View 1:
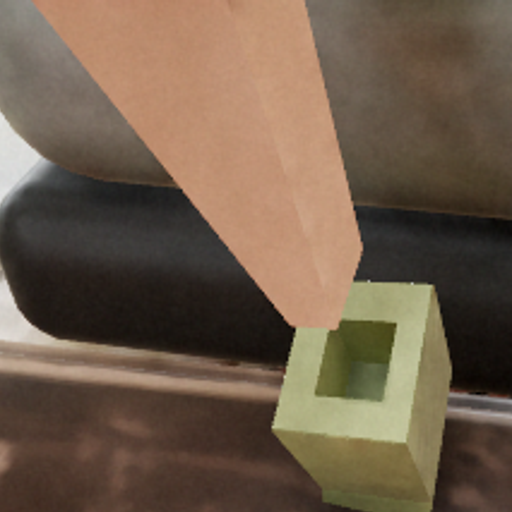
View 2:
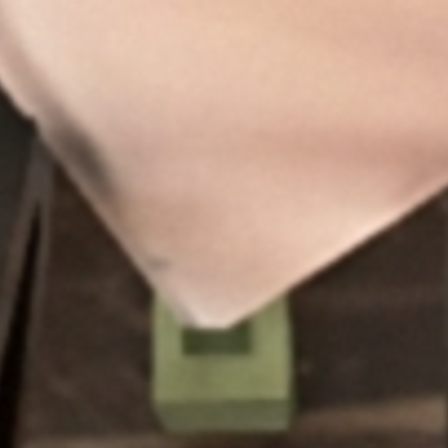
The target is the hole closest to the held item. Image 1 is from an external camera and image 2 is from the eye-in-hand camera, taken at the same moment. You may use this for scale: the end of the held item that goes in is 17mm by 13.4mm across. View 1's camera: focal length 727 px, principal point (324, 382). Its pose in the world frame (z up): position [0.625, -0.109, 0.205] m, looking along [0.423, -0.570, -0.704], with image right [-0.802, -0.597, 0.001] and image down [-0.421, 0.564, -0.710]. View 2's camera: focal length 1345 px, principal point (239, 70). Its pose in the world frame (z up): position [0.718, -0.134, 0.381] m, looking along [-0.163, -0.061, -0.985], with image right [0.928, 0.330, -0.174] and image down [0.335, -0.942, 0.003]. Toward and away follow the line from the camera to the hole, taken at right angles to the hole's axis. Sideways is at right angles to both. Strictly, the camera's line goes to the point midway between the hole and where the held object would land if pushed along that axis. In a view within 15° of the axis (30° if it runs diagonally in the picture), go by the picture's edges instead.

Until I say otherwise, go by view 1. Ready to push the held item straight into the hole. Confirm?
Not yet. Swing the held item's tail end 7° nearer to the camera, pivoting on its leading end. Roll it 3° anticlockwise, as seen from its tail end. Move the held item 0.8 mm to the left. Then guide it straight in.
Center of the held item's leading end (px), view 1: (327, 287)
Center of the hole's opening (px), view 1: (356, 358)
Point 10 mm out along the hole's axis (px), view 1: (345, 335)
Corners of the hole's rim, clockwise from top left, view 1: (331, 318), (397, 322), (382, 402), (313, 395)
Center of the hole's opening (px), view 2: (216, 311)
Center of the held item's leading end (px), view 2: (207, 282)
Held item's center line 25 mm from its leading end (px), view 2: (212, 260)
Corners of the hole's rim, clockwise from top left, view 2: (182, 270), (249, 269), (251, 354), (181, 355)
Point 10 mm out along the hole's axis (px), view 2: (214, 301)
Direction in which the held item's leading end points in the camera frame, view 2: [-0.06, 0.30, 0.95]
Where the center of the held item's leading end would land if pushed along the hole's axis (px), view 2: (212, 313)
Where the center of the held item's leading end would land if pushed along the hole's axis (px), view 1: (359, 357)
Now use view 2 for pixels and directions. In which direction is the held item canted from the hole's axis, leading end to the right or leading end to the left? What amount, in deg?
5° left
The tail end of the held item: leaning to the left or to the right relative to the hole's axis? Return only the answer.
Right
